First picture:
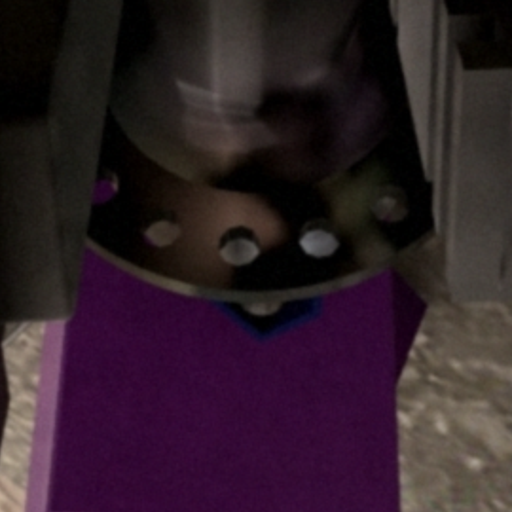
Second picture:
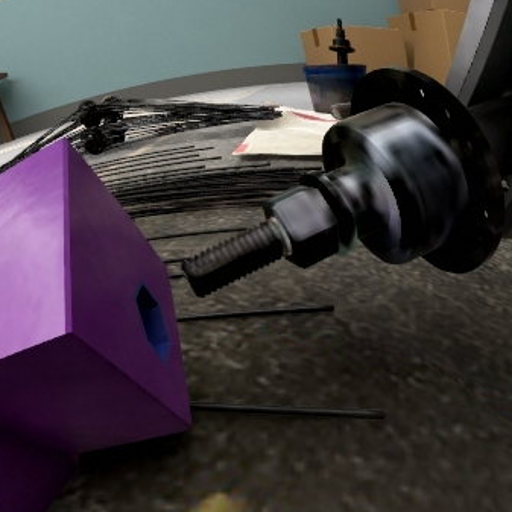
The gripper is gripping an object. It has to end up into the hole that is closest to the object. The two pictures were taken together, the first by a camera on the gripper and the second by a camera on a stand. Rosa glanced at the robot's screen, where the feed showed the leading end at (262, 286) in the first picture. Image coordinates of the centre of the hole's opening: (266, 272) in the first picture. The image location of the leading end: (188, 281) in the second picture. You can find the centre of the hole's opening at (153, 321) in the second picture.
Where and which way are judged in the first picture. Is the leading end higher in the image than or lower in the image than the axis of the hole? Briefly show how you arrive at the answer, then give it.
Leading end at (262, 286), hole at (266, 272)
Gap along the axis ≈ 9.2 mm
Pushed straight in, it lands at (244, 306)
Its miss has a component of 35.6 px down in the image
Scale that way ≈ 8.04 px/mm
Offset = 35.6 / 8.04 = 4.4 mm
Answer: Lower

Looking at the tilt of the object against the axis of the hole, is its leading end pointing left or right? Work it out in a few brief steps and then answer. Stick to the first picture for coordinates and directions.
Leading end at (262, 286)
50 mm back along its center line: (258, 74)
If it were straight, that would be at (404, 128)
The difference has a component of 139.9 px left
At about 10.98 px/mm, that's 139.9 / 10.98 = 12.7 mm
Its back end leans asin(12.7 / 50) = 15° that way, so its leading end points right
Answer: Right

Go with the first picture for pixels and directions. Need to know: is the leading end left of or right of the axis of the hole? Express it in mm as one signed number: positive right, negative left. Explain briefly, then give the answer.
Leading end at (262, 286), hole at (266, 272)
Gap along the axis ≈ 9.2 mm
Pushed straight in, it lands at (244, 306)
Its miss has a component of 21.5 px left
Scale that way ≈ 7.72 px/mm
Offset = 21.5 / 7.72 = 2.8 mm
Answer: -2.8

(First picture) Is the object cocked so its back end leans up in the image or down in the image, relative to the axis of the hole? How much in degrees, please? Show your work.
Leading end at (262, 286)
50 mm back along its center line: (258, 74)
If it were straight, that would be at (404, 128)
The difference has a component of 46.0 px up in the image
At about 10.61 px/mm, that's 46.0 / 10.61 = 4.3 mm
Its back end leans asin(4.3 / 50) = 5° that way, so its leading end points down in the image
Answer: 5° up
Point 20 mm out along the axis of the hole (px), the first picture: (310, 223)
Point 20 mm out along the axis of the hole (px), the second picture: (256, 289)
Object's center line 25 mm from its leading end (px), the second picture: (308, 222)
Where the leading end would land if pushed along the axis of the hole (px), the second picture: (142, 297)

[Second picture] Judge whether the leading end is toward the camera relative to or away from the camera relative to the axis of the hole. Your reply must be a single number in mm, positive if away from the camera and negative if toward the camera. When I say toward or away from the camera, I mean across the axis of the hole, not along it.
-1.9
